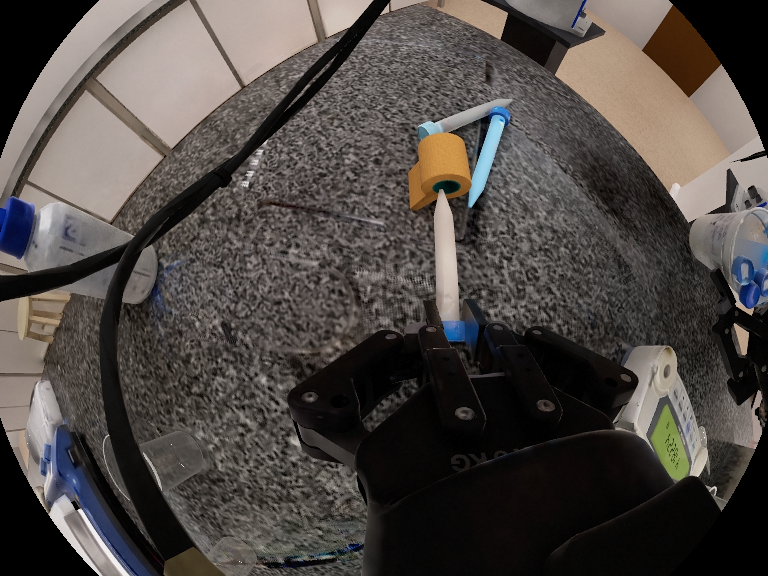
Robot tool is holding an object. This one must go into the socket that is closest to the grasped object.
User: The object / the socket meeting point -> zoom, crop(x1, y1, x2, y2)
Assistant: crop(390, 170, 490, 270)
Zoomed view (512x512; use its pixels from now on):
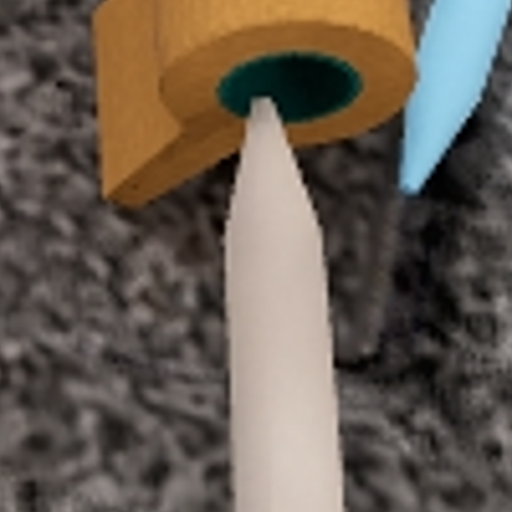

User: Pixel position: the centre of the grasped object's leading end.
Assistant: [262, 103]

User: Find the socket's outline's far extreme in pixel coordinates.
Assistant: [292, 119]

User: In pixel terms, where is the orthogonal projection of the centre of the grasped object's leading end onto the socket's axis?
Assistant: [290, 100]

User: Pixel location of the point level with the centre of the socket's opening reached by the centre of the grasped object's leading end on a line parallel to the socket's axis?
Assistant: [261, 93]

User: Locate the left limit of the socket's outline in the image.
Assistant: [225, 94]

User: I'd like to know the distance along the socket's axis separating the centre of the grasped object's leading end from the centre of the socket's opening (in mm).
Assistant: 1.8 mm

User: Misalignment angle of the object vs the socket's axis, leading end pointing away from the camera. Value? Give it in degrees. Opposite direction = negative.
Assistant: +5.3

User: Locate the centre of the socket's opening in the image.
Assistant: [289, 89]

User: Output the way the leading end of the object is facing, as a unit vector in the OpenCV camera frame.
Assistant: [0.02, -0.97, 0.25]

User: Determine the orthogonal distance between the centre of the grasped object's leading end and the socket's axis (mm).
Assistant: 4.1 mm
